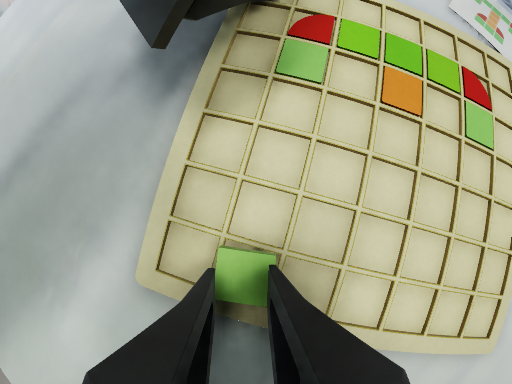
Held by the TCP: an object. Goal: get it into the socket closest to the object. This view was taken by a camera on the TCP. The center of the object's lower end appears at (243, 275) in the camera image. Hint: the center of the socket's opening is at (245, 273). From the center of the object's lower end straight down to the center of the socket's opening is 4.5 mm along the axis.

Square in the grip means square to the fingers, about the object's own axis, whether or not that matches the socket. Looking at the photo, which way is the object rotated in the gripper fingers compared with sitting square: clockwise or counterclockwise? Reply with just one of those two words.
clockwise
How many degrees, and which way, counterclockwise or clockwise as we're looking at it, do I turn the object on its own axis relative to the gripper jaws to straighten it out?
7 degrees counterclockwise
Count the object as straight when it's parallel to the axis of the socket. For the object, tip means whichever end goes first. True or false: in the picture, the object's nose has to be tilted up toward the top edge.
False
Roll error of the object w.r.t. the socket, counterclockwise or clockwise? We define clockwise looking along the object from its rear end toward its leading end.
Counterclockwise
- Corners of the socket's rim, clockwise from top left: (225, 238), (281, 254), (265, 306), (211, 290)
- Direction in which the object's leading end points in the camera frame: [0.01, -0.07, 1.00]
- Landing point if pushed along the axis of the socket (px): (244, 273)
